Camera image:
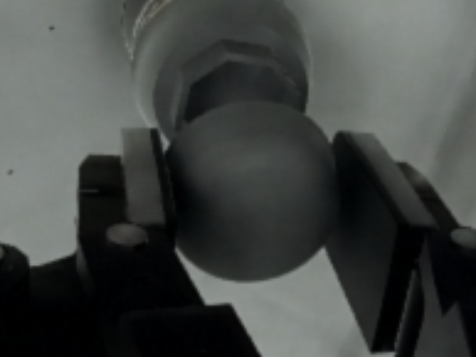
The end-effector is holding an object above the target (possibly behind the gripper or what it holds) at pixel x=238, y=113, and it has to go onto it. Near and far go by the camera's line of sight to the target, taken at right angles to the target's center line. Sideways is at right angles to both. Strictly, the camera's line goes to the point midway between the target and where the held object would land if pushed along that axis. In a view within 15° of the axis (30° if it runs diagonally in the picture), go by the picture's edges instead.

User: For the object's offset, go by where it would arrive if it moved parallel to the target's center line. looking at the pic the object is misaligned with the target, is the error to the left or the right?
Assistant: to the left
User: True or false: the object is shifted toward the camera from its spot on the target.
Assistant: False
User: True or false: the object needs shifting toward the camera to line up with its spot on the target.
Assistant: True
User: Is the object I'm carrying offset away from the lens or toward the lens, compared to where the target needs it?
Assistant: It's offset away from the lens.
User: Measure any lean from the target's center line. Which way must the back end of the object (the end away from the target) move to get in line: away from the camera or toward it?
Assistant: Toward it
